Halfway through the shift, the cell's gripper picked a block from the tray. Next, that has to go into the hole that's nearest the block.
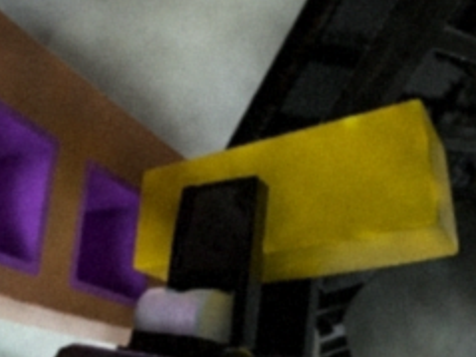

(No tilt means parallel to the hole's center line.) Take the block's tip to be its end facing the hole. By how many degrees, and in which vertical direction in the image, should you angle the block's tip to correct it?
2° up
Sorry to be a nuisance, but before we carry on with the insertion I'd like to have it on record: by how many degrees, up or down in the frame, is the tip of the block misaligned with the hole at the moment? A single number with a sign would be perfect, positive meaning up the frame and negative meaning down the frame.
-2°
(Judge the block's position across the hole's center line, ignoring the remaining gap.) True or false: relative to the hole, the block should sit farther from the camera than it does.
False
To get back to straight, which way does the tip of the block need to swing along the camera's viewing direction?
Toward the camera
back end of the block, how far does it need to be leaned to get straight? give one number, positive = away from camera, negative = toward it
+6°
